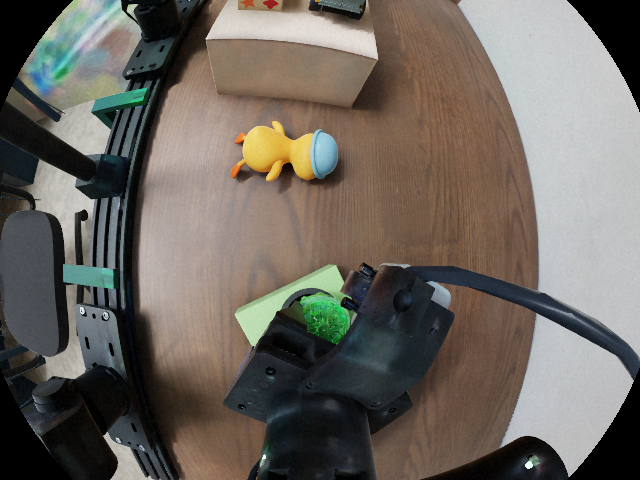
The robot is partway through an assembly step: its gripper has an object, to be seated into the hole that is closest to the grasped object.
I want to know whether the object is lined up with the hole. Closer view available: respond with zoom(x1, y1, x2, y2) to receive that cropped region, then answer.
zoom(270, 270, 370, 370)
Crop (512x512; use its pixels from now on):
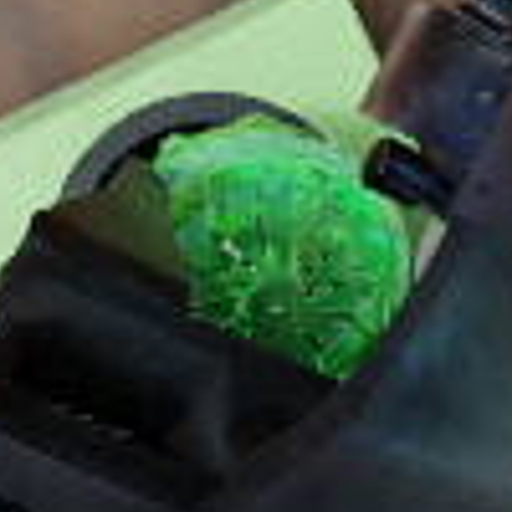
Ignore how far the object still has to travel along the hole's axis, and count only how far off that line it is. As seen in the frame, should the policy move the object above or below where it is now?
Below
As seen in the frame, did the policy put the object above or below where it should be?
Above
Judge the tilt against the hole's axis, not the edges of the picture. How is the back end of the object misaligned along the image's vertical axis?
Tilted down
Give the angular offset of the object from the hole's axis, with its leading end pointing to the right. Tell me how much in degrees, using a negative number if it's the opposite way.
3
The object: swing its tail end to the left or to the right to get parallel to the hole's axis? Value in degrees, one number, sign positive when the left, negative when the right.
-3
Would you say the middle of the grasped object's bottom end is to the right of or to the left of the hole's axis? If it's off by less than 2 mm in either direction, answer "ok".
Right
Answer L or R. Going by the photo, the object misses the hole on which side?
R
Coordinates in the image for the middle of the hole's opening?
[209, 250]
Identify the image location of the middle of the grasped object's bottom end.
[245, 241]
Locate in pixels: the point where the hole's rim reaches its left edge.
[76, 254]
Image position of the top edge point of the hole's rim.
[209, 120]
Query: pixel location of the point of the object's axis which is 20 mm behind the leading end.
[262, 278]
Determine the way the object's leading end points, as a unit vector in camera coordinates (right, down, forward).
[-0.16, 0.00, 0.99]
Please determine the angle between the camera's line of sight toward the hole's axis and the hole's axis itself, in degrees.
18
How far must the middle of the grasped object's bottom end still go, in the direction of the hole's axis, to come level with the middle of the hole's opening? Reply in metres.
Hard to tell from this far: roughly 0.0060 to 0.0310 m. A closer look would help.
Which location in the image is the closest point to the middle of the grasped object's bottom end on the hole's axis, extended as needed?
[225, 271]
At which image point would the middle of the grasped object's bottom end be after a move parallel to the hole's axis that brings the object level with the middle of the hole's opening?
[228, 221]
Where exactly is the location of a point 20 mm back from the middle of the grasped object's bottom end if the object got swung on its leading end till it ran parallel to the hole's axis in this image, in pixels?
[269, 268]
